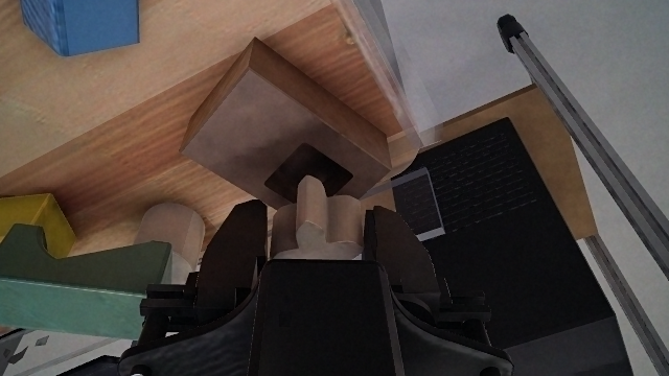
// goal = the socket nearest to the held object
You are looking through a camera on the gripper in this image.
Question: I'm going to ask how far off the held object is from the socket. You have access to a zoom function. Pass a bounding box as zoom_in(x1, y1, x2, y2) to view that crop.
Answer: zoom_in(240, 70, 440, 270)
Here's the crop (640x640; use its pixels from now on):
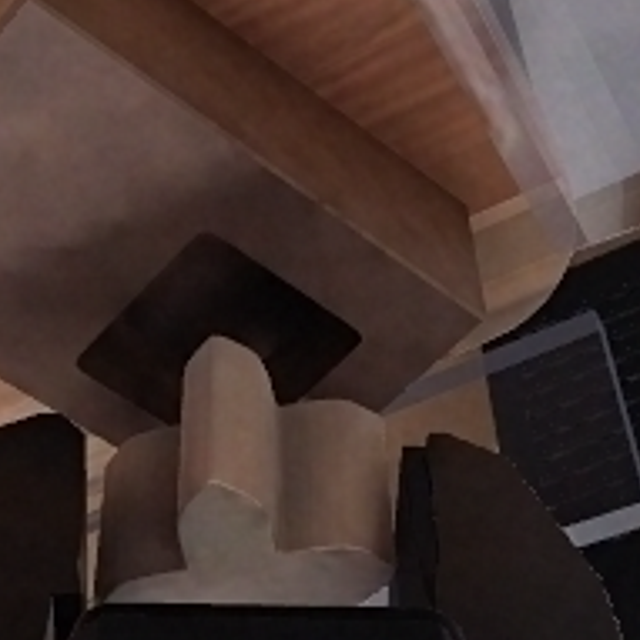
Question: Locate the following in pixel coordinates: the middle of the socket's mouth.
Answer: [218, 351]
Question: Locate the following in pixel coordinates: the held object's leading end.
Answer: [243, 444]
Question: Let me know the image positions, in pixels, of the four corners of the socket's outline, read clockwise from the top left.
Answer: [204, 226], [368, 337], [230, 463], [69, 364]
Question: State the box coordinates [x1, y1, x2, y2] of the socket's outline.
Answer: [69, 226, 368, 463]
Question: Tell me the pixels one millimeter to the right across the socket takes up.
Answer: 8.3
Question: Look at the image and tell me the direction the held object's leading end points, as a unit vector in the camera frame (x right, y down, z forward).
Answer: [-0.02, -0.63, 0.78]
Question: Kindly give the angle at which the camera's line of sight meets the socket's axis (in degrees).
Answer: 38°
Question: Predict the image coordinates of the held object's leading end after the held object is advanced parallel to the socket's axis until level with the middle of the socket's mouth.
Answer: [243, 387]
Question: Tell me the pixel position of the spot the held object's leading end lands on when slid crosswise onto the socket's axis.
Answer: [217, 406]
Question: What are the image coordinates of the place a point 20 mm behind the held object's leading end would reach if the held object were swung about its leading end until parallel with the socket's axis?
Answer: [242, 564]
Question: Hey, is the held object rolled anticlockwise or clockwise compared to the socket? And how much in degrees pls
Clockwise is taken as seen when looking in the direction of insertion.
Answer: Anticlockwise, 7°
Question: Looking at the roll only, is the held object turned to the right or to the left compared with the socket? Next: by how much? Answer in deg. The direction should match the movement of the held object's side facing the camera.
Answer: Left, 7°
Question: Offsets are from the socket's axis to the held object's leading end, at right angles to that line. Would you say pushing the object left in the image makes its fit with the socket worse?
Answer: No
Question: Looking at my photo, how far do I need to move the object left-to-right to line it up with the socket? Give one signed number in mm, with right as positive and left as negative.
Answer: -3.1 mm
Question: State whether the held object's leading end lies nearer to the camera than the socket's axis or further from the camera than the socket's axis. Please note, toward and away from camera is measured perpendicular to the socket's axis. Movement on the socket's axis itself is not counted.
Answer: Further
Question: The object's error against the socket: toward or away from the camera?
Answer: Away
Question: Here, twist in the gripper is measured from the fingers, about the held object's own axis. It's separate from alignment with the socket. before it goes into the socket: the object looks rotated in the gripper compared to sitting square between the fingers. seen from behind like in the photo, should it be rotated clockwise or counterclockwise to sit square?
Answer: counterclockwise
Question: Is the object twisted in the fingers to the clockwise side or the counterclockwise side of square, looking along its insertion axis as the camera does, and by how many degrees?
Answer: the clockwise side, 31 degrees
